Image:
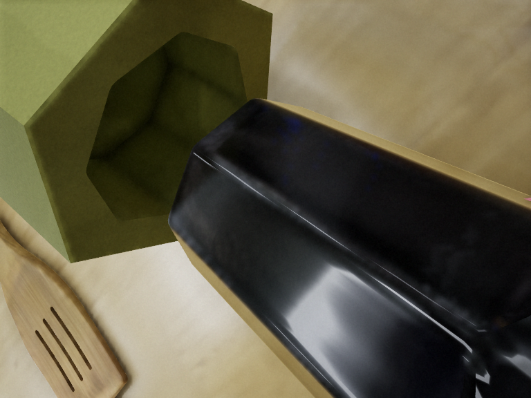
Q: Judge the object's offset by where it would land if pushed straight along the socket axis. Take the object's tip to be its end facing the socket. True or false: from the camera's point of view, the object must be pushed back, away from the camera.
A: False
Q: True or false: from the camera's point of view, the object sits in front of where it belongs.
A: False
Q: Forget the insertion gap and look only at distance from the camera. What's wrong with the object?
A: Too far from the camera.
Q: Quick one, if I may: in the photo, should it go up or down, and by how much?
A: Up, 1.5 mm
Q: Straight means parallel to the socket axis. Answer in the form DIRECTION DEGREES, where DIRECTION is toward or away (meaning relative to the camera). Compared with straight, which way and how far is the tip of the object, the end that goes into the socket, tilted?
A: away 6.8
